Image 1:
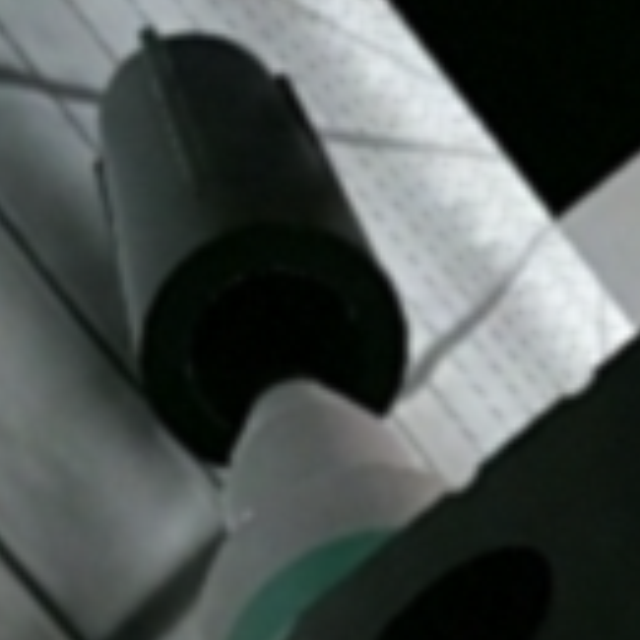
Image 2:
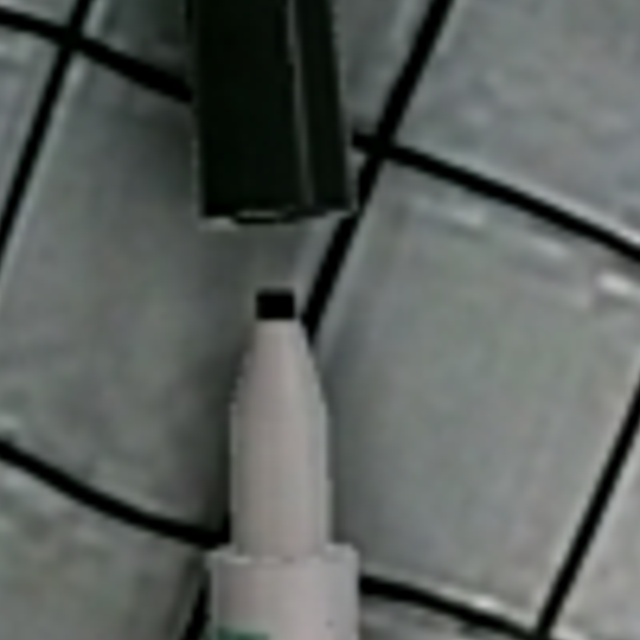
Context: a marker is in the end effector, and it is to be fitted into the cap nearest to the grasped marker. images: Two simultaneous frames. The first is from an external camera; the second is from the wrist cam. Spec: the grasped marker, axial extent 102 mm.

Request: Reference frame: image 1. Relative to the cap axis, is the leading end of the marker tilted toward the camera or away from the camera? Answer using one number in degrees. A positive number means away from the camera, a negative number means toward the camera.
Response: 3

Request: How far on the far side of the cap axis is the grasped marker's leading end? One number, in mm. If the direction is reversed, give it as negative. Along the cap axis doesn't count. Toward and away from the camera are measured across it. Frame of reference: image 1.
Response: -1

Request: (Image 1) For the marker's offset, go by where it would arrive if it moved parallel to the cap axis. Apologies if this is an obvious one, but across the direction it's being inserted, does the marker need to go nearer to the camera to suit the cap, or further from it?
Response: further
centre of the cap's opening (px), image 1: (276, 355)
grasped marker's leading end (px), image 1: (287, 401)
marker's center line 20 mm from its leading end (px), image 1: (341, 551)
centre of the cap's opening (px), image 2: (278, 218)
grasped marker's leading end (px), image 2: (276, 291)
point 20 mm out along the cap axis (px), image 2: (292, 409)
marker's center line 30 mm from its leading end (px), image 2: (282, 577)
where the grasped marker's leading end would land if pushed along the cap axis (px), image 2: (270, 219)
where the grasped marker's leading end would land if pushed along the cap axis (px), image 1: (268, 347)

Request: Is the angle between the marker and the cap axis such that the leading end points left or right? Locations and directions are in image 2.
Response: right

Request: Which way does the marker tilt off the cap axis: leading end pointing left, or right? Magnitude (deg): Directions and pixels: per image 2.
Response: right, 3°
